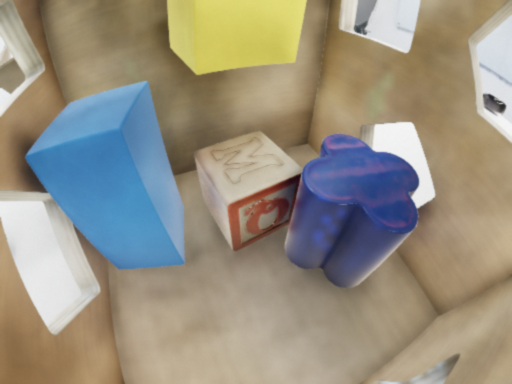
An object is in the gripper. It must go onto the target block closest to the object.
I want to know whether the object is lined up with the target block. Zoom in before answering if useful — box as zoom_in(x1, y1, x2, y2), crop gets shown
zoom_in(120, 0, 410, 290)
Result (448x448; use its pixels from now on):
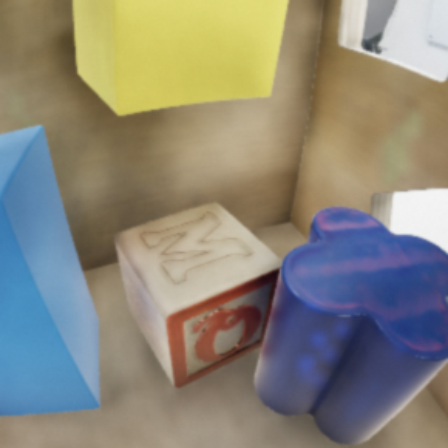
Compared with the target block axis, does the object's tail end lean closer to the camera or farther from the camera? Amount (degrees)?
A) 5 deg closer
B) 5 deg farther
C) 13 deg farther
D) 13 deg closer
A
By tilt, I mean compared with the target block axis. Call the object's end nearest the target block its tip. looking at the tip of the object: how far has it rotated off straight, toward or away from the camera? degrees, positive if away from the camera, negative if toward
+5°
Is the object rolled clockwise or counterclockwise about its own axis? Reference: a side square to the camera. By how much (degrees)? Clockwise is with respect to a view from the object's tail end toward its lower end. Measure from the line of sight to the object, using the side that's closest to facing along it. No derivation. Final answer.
25 deg counterclockwise
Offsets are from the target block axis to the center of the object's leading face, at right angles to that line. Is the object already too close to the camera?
No
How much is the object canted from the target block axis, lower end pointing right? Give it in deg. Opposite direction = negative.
-4
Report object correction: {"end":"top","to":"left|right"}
{"end":"top","to":"left"}
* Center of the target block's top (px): x=195, y=246
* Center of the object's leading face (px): x=166, y=80
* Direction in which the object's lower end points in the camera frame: [-0.09, 0.61, 0.79]
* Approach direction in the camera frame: [-0.02, 0.68, 0.74]
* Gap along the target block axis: 34.7 mm
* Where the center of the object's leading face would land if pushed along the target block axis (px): x=172, y=218
